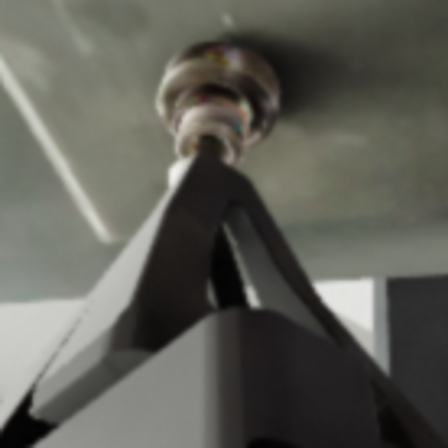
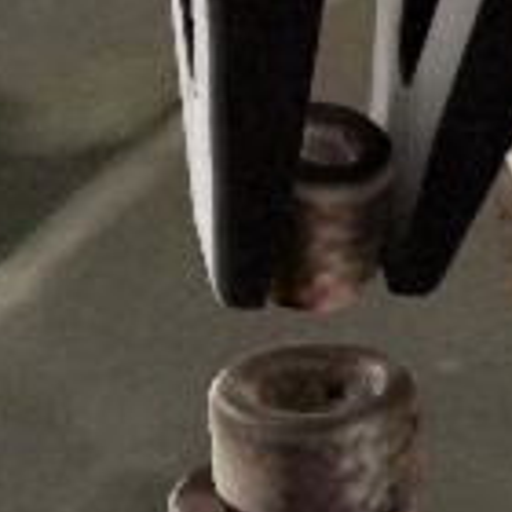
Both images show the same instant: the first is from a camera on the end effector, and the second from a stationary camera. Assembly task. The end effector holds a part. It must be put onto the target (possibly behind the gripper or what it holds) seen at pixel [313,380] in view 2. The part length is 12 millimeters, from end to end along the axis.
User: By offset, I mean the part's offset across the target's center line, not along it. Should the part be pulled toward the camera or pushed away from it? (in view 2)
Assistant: pulled

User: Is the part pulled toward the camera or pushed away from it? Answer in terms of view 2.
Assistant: pushed

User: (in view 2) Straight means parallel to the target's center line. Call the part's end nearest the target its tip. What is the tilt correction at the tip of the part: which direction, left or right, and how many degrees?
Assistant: Right, 10°

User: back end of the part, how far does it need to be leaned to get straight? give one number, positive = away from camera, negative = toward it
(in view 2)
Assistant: +14°
